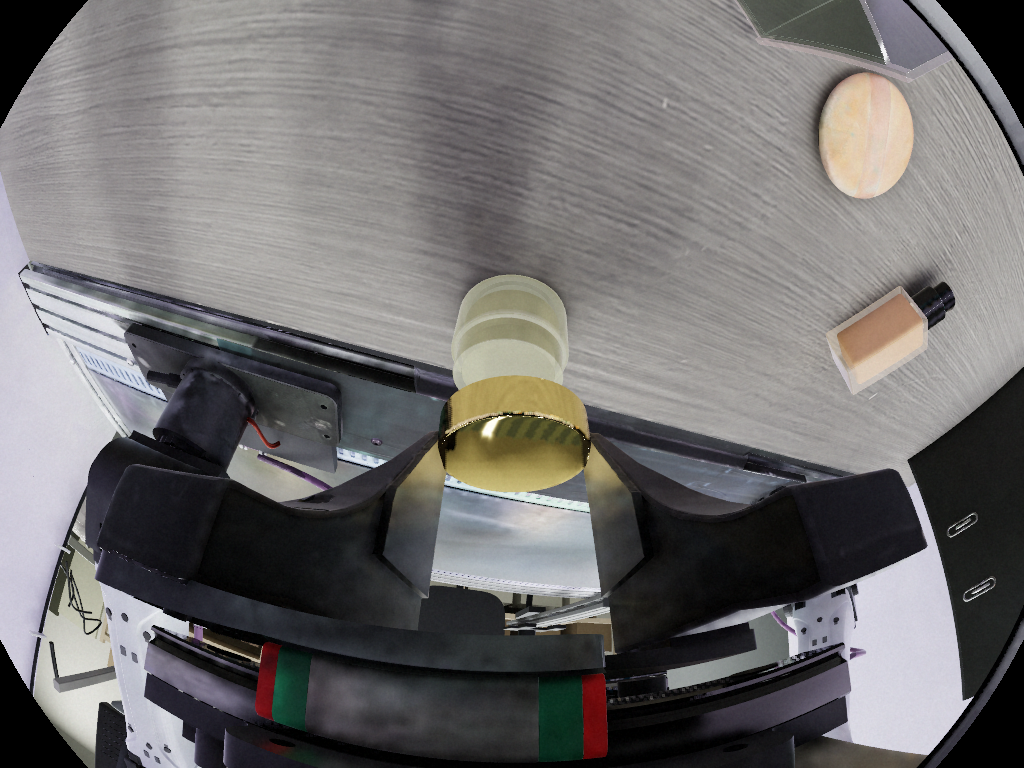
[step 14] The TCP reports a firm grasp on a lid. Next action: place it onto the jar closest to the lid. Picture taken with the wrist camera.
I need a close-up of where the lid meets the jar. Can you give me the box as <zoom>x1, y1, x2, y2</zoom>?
<zoom>400, 240, 650, 490</zoom>
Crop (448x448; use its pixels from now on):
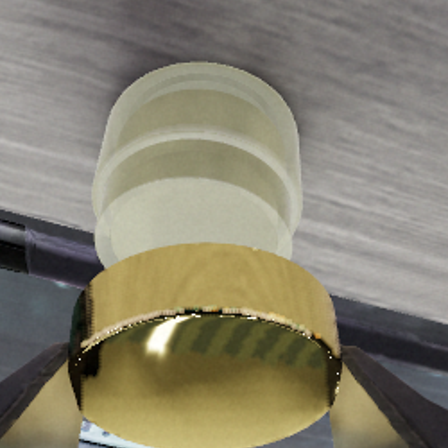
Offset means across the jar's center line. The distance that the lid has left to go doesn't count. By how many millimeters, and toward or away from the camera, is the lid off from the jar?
6 mm toward the camera.
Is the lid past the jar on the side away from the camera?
No
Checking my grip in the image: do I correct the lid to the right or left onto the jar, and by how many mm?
Left, 4 mm
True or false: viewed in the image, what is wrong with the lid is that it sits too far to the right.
True
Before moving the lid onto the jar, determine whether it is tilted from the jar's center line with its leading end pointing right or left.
left
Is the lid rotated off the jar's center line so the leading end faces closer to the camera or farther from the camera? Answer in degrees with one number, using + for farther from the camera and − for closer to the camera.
1
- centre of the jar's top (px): (192, 250)
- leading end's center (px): (203, 330)
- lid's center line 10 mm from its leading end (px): (204, 370)
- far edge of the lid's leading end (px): (197, 395)
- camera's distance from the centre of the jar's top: 17.0 cm
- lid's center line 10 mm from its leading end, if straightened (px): (201, 370)
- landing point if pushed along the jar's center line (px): (210, 234)
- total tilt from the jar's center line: 4°
